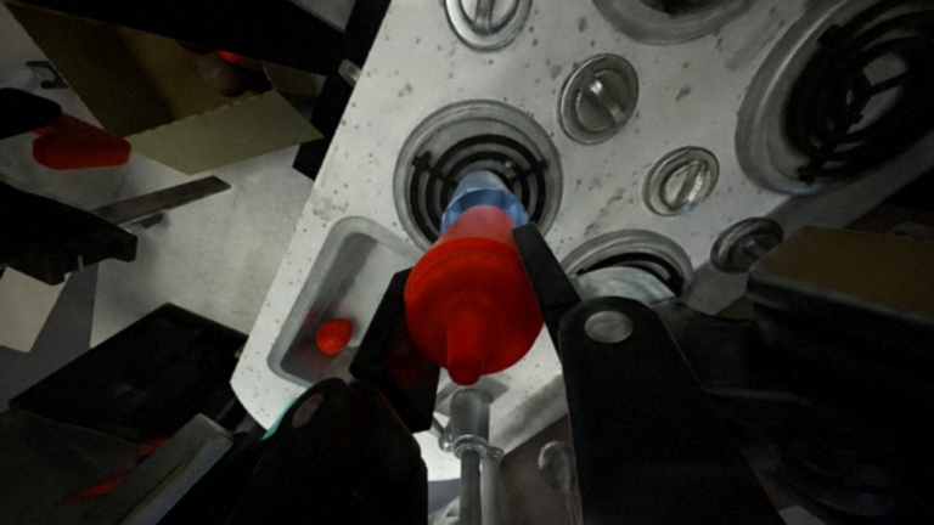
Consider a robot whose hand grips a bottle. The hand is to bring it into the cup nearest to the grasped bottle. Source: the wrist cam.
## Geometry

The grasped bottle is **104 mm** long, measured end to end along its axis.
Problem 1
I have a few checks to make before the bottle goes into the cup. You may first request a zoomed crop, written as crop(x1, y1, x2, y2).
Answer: crop(320, 75, 770, 525)
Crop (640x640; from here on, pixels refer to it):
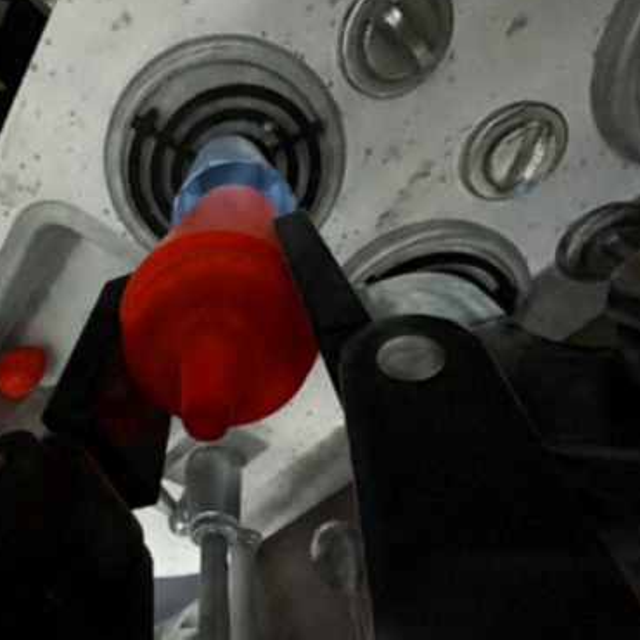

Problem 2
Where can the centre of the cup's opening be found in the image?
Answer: [234, 222]

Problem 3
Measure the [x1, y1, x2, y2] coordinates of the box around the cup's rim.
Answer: [175, 162, 294, 273]

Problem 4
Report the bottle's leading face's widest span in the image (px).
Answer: 91

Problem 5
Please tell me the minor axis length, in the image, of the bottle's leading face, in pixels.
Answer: 88

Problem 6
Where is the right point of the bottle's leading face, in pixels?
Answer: [279, 224]

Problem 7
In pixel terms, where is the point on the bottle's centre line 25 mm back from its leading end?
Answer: [230, 246]

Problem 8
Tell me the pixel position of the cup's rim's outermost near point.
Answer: [227, 162]

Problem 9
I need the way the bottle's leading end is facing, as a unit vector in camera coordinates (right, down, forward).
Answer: [0.09, -0.30, 0.95]

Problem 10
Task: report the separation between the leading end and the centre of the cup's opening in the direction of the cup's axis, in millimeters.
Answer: 7.1

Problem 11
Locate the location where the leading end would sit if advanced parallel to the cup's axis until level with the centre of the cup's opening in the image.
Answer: [232, 222]

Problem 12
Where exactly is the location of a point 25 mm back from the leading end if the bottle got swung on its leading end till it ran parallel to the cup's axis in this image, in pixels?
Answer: [236, 262]

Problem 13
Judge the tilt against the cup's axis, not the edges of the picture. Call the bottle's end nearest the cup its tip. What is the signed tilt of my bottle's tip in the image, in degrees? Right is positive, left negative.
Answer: 3°

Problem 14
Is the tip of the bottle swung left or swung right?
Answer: It's swung right.

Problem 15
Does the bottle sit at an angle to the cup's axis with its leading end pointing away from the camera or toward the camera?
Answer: away
